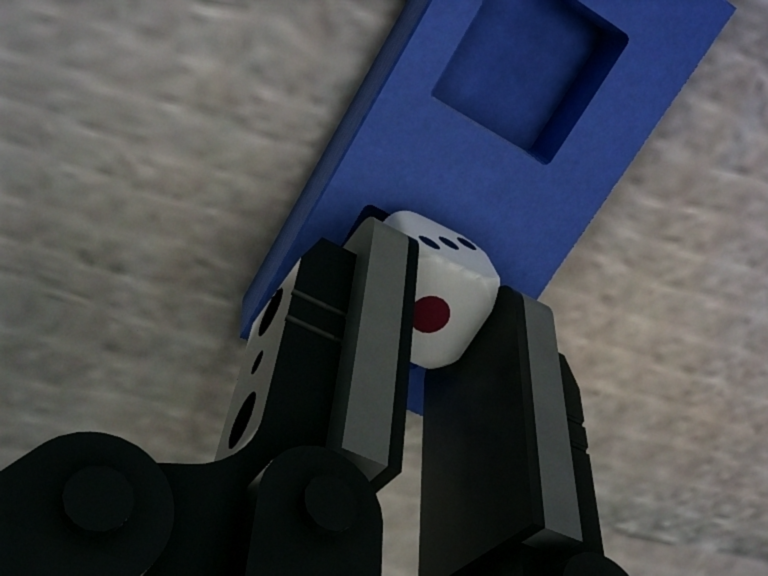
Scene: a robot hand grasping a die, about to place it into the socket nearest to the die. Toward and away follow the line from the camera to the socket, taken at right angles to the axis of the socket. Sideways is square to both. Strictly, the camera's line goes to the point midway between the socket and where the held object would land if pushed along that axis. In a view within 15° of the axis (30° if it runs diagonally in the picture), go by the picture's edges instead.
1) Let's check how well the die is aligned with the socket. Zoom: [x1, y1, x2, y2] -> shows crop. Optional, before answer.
[240, 70, 600, 430]
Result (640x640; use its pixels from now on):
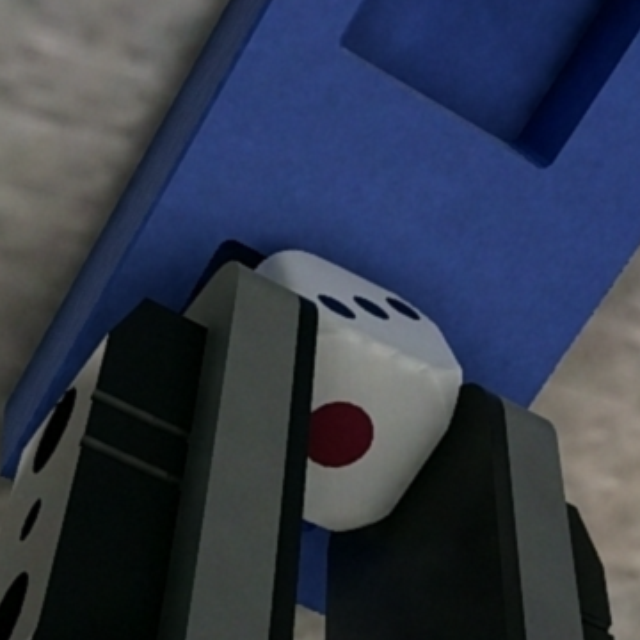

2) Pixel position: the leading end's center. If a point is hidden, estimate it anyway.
x=308, y=348

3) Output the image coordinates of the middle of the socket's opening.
x=270, y=393

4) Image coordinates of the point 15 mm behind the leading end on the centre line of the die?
x=334, y=428

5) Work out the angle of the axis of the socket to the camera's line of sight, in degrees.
25°

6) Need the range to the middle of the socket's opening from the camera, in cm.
12.2 cm

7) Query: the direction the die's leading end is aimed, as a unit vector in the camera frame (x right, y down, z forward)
[-0.10, -0.44, 0.89]

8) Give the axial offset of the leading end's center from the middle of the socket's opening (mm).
1.2 mm

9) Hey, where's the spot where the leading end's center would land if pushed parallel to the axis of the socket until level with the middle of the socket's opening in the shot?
x=305, y=343

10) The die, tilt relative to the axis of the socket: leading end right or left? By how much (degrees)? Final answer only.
Right, 3°

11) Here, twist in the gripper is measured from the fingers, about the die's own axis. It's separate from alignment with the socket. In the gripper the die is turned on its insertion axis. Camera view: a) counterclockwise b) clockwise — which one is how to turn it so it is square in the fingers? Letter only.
b

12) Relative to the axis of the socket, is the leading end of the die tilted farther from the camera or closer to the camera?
Closer

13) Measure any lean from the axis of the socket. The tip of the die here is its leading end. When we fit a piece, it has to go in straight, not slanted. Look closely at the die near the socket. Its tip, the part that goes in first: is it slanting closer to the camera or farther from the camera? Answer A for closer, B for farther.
A

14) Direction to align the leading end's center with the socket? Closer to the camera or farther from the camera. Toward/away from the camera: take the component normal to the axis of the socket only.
Farther

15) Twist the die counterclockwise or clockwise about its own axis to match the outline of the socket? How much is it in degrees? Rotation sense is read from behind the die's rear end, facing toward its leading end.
Clockwise, 2°

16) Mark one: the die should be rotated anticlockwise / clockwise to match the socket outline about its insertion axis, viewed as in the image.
clockwise

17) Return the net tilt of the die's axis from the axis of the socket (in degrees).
3°
